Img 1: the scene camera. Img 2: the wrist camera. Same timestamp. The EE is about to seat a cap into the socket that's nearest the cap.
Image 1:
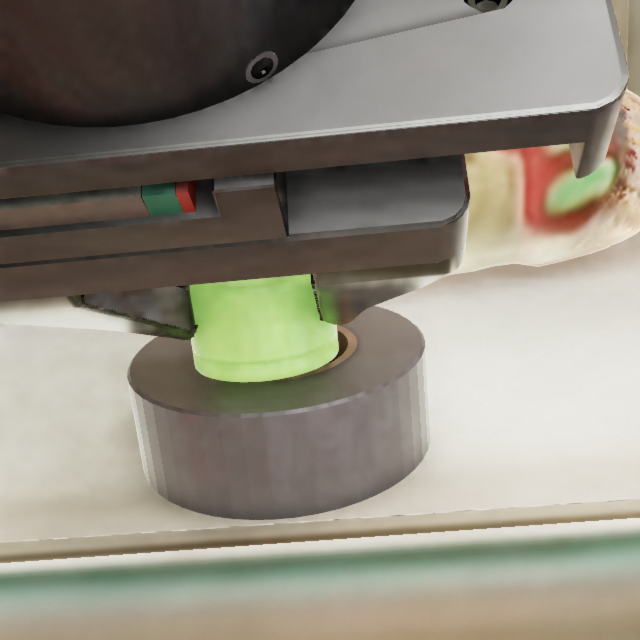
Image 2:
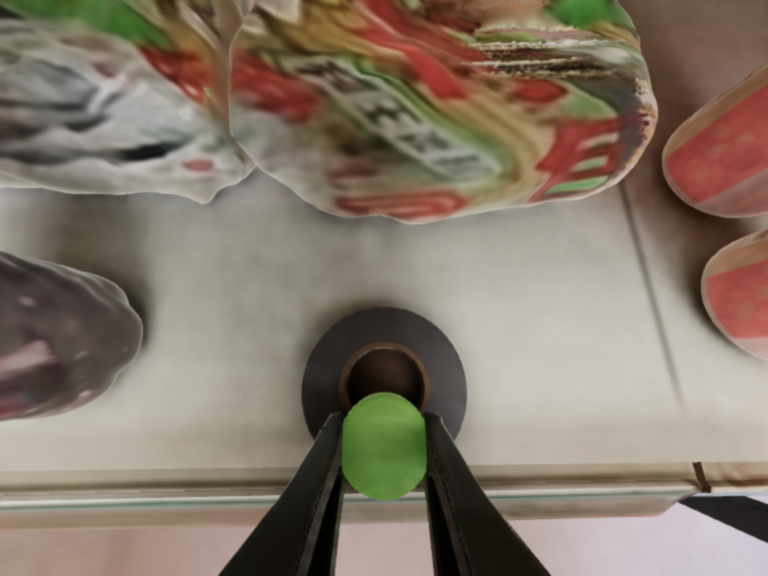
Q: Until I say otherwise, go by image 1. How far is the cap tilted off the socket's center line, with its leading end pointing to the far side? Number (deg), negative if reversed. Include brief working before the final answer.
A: Leading end at (267, 357)
10 mm back along its center line: (261, 310)
If it were straight, that would be at (261, 311)
The difference has a component of 0.7 px to the far side
At about 1.65 px/mm, that's 0.7 / 1.65 = 0.4 mm
Its back end leans asin(0.4 / 10) = 2° that way, so its leading end points to the near side
Answer: -2

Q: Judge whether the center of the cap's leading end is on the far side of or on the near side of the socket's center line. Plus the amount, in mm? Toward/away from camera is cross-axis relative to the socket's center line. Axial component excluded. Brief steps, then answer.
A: Leading end at (267, 357), socket at (276, 348)
Gap along the axis ≈ 4.7 mm
Pushed straight in, it lands at (269, 378)
Its miss has a component of 28.6 px to the near side
Scale that way ≈ 1.79 px/mm
Offset = 28.6 / 1.79 = 16.0 mm
Answer: Near side, 16.0 mm

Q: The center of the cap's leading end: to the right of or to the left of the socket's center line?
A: Left
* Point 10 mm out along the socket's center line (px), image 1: (271, 306)
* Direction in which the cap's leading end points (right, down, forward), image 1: [0.10, 0.95, 0.30]
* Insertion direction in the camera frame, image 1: [0.09, 0.93, 0.35]
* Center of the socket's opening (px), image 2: (384, 387)
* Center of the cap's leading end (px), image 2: (384, 435)
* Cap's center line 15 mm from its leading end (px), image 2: (384, 443)
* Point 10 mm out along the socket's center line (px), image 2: (384, 389)
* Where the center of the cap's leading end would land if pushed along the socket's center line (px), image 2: (384, 432)

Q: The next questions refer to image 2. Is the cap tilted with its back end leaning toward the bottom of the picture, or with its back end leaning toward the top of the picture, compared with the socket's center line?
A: Up
